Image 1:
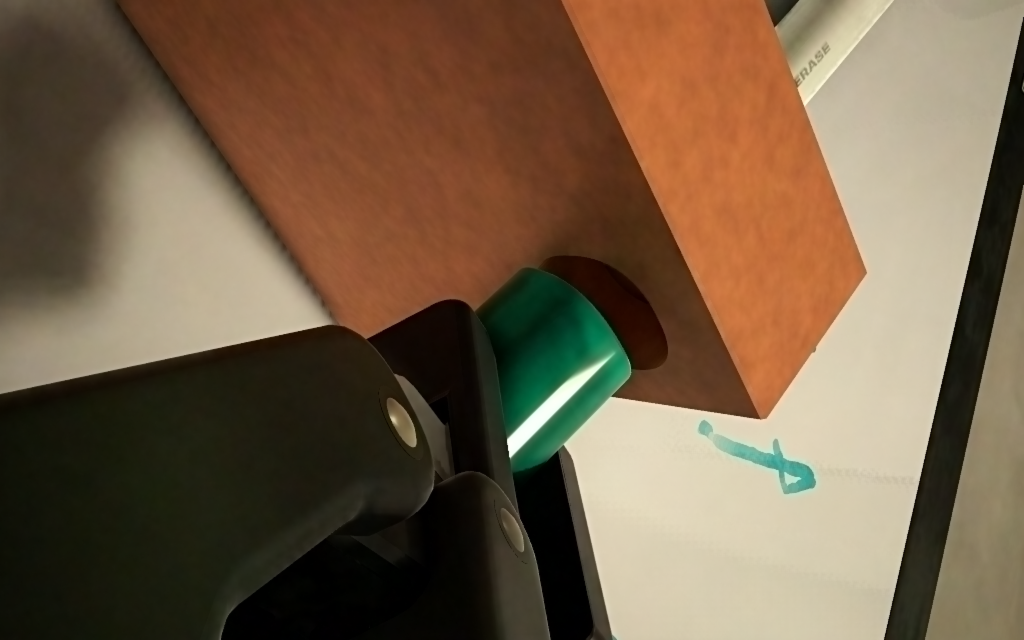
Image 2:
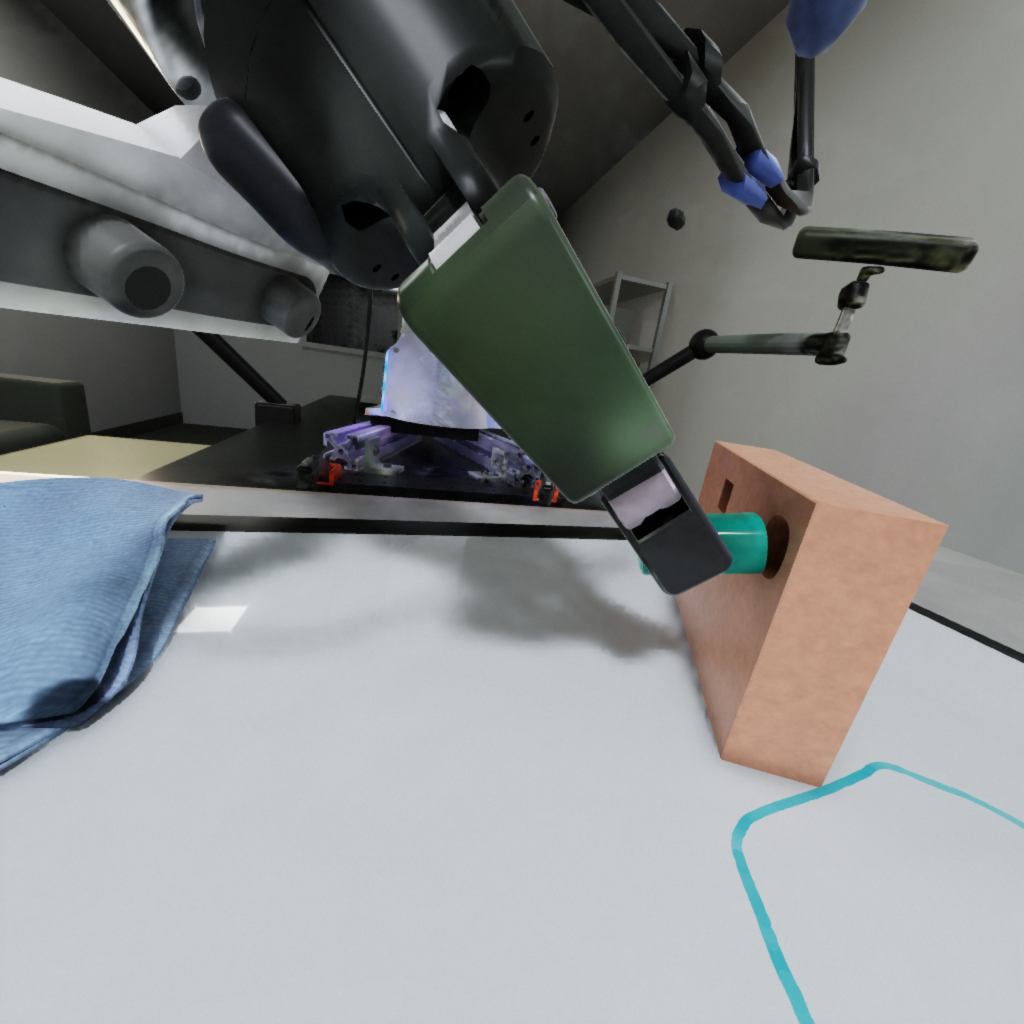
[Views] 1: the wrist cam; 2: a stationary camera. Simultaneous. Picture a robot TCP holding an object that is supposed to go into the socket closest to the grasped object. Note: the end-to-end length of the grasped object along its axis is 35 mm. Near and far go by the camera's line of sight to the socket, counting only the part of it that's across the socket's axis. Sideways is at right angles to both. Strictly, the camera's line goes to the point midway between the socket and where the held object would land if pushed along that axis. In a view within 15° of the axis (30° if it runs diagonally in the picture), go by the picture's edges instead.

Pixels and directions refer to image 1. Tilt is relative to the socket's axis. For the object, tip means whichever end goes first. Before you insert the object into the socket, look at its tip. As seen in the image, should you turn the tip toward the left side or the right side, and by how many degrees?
The left side, 5 degrees
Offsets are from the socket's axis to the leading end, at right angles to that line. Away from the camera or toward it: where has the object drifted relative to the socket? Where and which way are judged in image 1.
Toward it
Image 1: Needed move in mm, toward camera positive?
-0.9 mm
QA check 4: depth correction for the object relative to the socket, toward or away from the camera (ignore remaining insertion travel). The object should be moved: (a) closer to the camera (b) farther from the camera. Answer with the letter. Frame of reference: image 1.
b
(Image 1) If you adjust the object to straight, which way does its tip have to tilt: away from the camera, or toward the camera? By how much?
Away from the camera, 13 degrees
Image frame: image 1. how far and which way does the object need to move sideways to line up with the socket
1.8 mm right
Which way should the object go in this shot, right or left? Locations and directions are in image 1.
It should go right.
